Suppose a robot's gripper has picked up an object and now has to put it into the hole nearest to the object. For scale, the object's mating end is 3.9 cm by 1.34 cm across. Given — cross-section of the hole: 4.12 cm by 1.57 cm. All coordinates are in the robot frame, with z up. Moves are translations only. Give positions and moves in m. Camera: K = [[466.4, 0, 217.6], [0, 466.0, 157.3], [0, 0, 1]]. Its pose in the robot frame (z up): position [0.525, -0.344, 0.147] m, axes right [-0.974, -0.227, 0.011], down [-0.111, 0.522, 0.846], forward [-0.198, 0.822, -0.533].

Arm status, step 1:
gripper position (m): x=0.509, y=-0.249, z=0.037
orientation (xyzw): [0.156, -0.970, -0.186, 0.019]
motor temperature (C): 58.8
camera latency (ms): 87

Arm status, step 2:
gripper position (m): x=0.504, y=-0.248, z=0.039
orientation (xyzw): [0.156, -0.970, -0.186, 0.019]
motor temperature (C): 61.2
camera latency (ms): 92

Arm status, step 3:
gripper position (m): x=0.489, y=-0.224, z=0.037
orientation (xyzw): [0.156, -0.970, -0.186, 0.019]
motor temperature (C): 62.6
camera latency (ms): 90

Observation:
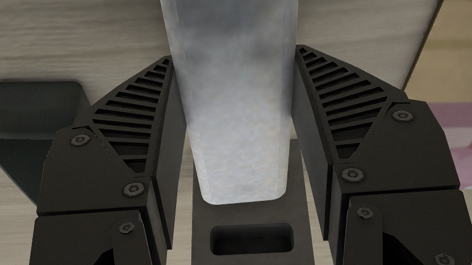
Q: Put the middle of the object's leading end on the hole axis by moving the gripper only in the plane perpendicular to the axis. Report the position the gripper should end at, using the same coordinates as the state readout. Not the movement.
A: x=0.487, y=-0.225, z=0.051
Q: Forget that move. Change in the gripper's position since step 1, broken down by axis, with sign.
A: x=-0.020, y=0.025, z=0.000
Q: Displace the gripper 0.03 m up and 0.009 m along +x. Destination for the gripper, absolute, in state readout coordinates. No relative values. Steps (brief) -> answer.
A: Now at x=0.489, y=-0.224, z=0.037
Move by x=0.009, y=0.000, z=0.030
x: 0.489 + 0.009 = 0.498
y: -0.224 + 0.000 = -0.224
z: 0.037 + 0.030 = 0.067
Answer: x=0.498, y=-0.224, z=0.067
